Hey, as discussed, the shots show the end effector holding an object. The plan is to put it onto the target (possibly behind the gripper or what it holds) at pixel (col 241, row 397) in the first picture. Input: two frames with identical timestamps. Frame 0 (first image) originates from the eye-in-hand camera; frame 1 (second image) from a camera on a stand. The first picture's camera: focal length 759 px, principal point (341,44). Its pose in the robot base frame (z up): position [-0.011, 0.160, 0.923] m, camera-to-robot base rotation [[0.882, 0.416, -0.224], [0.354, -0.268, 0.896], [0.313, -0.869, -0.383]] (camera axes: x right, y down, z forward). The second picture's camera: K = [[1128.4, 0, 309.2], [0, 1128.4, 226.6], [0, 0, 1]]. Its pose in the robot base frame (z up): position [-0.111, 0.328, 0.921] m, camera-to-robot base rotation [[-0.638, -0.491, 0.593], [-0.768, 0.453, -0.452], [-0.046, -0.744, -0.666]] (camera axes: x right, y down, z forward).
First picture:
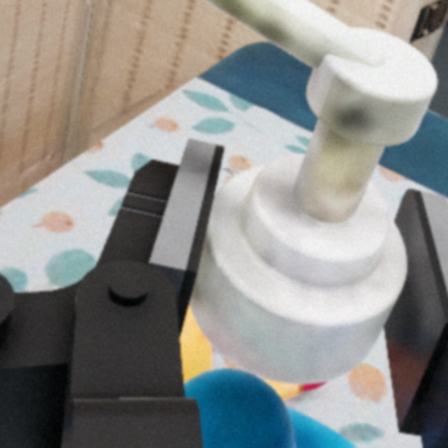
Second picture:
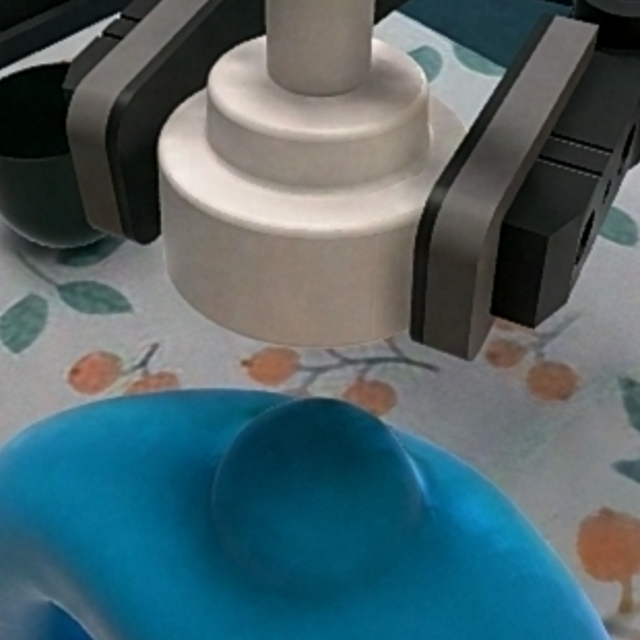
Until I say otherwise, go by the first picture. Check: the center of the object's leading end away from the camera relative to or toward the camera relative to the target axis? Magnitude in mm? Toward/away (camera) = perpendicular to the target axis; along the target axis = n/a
Toward, 3.9 mm

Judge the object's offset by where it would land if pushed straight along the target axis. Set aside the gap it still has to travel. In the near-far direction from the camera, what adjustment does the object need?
Move it farther from the camera.

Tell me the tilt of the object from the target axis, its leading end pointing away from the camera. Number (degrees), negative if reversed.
+7

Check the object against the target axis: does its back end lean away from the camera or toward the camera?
Toward
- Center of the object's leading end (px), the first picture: (285,295)
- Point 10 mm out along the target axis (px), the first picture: (254,362)
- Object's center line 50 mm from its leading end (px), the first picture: (375,76)
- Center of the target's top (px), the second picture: (311,437)
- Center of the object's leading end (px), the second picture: (314,252)
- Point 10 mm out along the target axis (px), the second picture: (307,390)
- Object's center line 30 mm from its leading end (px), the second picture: (318,26)
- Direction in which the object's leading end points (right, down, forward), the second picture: [-0.01, 0.81, 0.59]
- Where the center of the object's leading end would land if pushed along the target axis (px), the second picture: (323,416)
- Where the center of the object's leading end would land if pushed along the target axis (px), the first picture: (239,413)

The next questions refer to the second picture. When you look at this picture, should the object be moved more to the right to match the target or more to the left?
left

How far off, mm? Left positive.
-1.9 mm
